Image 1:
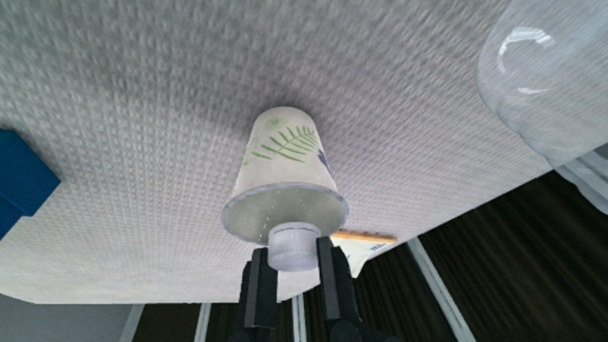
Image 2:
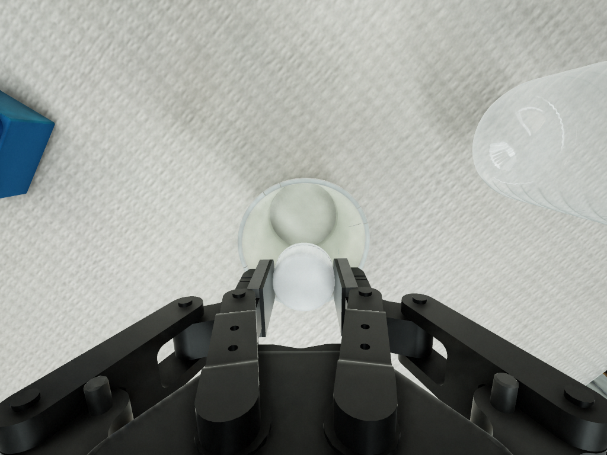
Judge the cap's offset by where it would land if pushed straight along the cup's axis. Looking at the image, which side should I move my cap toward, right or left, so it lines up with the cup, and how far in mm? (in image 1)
Left, 3.5 mm

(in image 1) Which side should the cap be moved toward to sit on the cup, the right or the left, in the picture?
left

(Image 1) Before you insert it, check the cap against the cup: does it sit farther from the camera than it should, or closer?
Farther

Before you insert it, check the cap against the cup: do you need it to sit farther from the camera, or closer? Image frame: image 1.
Closer

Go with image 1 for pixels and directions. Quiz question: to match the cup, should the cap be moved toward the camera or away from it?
Toward it

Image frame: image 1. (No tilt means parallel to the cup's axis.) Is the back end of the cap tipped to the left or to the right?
left

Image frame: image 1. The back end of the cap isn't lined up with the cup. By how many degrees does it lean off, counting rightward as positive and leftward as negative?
-2.1°

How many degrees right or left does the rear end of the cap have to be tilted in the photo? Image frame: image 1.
2.1° right.
